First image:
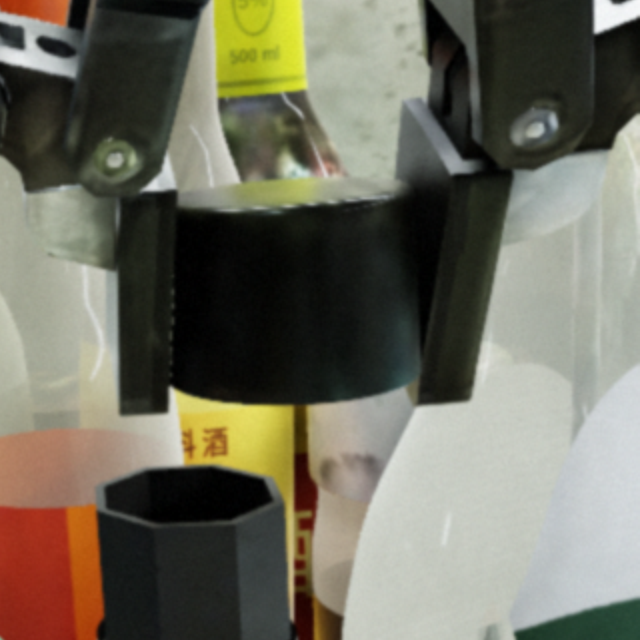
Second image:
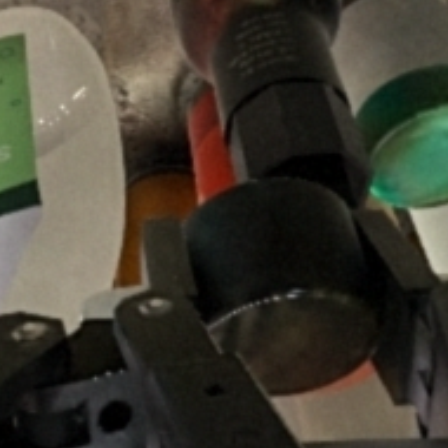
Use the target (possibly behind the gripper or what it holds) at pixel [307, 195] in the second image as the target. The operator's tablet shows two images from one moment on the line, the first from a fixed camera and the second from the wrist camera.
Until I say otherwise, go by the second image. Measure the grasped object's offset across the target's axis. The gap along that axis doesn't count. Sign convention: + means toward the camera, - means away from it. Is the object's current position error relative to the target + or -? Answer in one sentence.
The error is +.

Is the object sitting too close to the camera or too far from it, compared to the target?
Too close

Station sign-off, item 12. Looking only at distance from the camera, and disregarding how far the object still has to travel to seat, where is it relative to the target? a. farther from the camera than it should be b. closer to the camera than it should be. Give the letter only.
b

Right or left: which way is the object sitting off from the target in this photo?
left
